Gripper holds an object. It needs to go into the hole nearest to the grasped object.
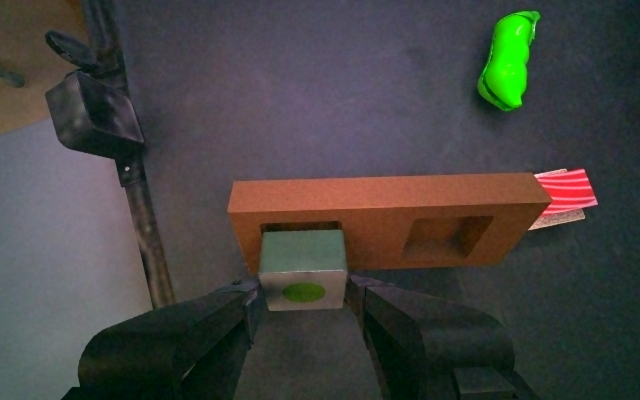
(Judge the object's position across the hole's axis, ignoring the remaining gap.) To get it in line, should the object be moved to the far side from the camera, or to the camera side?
To the camera side, 1.5 mm.
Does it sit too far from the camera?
Yes.
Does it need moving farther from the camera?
No.
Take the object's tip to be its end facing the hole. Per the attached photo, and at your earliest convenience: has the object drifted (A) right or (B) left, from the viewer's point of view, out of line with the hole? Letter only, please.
A
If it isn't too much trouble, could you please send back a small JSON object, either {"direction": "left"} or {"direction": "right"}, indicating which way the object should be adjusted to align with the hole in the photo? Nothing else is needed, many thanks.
{"direction": "left"}
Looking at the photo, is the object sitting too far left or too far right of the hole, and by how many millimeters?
Too far right, 0.9 mm
